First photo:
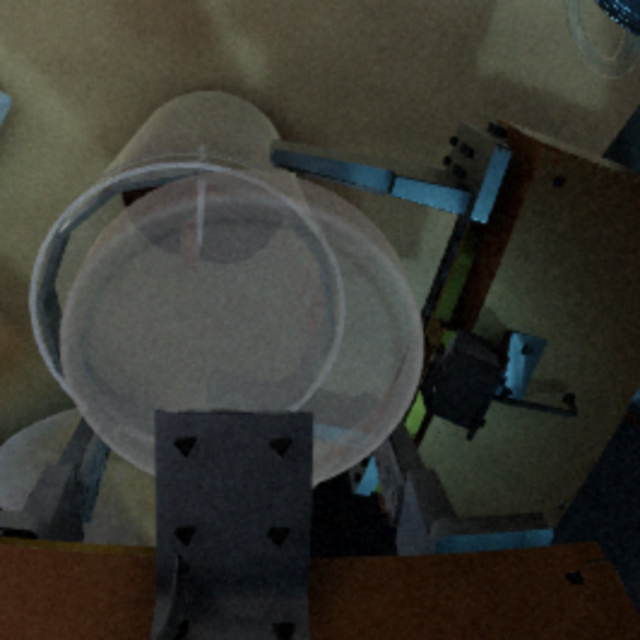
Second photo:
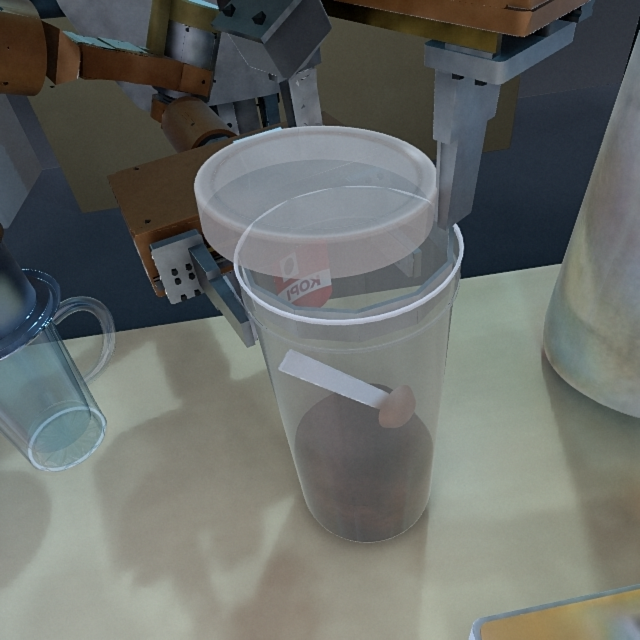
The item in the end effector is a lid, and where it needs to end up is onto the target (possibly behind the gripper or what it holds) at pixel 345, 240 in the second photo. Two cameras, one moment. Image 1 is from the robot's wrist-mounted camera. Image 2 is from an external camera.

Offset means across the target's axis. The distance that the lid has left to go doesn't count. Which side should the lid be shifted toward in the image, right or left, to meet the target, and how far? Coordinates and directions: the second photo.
Right, 10.4 mm
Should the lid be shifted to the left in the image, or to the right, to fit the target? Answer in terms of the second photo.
It should be shifted to the right.
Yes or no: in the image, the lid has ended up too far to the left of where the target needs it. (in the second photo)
Yes
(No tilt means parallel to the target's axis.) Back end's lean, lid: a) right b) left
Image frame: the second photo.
a
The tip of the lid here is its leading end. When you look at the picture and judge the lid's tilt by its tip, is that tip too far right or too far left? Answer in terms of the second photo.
The tip is too far left.
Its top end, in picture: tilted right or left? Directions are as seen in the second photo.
right
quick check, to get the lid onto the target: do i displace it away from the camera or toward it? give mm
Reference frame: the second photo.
toward the camera, 12.9 mm
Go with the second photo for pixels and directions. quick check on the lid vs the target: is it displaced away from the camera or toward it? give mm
away from the camera, 12.9 mm
